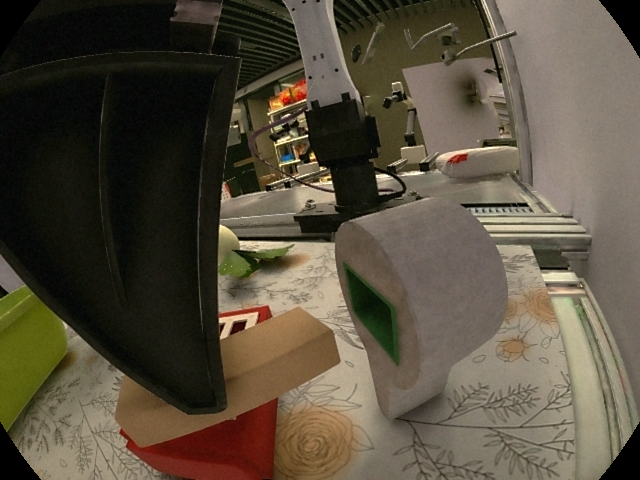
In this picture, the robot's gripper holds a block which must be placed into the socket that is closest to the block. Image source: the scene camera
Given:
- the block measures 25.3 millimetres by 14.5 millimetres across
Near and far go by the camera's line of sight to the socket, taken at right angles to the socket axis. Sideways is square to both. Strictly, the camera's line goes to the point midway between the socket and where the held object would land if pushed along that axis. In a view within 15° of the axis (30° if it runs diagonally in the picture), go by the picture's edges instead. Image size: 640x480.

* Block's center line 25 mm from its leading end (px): [256, 362]
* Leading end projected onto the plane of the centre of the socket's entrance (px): [358, 317]
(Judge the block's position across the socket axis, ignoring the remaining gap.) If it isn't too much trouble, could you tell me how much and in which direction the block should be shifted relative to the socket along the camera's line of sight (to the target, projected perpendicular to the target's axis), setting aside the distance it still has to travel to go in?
16 mm toward the camera
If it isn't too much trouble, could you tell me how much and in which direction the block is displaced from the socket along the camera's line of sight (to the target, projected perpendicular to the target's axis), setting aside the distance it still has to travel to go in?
16 mm away from the camera
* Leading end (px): [319, 332]
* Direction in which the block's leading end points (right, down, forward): [0.84, -0.31, 0.45]
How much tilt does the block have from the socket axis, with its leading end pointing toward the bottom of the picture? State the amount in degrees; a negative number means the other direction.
-7
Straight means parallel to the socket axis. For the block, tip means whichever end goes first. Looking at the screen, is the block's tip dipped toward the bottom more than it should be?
No
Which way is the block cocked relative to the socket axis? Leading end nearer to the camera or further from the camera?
Further
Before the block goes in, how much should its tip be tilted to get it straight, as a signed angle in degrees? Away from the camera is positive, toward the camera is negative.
-13°
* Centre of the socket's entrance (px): [368, 310]
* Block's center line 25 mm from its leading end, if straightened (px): [253, 353]
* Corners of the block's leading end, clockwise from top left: [299, 304], [334, 329], [342, 363], [308, 334]
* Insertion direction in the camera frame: [0.93, -0.29, 0.21]
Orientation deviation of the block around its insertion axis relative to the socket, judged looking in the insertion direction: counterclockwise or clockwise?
counterclockwise
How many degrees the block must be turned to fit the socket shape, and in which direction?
5° clockwise
